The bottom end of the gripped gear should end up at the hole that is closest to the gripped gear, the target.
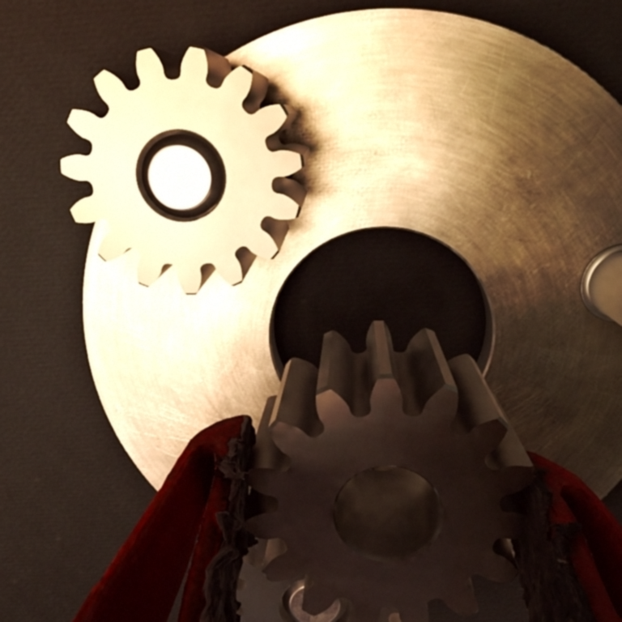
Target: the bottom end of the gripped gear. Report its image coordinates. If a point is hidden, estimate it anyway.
x=380, y=432

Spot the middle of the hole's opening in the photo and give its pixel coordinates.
x=380, y=338

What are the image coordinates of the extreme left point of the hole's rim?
x=272, y=355

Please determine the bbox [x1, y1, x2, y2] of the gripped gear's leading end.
[264, 319, 499, 533]

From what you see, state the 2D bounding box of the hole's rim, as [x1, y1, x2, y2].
[271, 229, 492, 436]

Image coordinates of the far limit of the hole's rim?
x=396, y=436

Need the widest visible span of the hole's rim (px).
222

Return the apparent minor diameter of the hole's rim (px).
206

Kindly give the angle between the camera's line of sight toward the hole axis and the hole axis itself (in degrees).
20

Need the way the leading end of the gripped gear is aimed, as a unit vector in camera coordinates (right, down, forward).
[0.06, -0.28, 0.96]

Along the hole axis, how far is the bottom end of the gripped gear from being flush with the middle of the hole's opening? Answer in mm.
34 mm

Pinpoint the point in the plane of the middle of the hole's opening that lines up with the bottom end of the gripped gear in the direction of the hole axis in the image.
x=371, y=362

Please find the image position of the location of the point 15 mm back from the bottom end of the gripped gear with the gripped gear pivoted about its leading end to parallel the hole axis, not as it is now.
x=386, y=478

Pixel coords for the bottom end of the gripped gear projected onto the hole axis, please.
x=393, y=402

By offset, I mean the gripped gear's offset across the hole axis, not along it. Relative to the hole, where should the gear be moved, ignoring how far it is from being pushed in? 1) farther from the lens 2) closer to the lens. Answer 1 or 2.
2

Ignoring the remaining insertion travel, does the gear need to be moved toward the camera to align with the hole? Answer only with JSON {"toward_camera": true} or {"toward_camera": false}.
{"toward_camera": true}

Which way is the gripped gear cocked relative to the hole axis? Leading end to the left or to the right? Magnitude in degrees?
1° right

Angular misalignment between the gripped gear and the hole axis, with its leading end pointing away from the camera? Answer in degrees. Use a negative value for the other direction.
1
